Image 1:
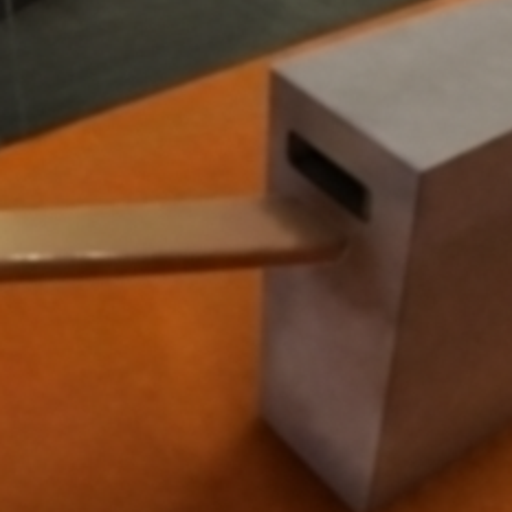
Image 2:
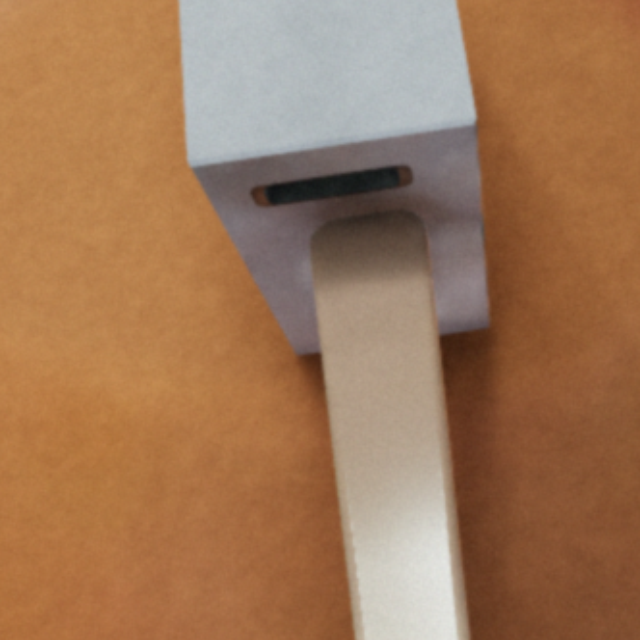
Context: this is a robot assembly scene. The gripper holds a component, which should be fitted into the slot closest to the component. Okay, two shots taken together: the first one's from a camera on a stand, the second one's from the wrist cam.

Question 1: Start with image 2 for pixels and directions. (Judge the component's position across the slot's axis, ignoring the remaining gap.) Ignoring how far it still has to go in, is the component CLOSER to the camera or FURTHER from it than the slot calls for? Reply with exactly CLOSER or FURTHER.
FURTHER
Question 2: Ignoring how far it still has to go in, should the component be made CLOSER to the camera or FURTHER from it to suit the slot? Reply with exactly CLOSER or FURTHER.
CLOSER
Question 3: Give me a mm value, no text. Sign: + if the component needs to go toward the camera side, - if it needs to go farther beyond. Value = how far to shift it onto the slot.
4.9
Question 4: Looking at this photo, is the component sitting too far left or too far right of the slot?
It's sitting too far right.
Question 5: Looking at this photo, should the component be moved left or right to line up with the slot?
It should be moved left.
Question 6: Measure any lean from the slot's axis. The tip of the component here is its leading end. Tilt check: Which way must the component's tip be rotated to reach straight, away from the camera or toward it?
The tip must be rotated 21° toward the camera.
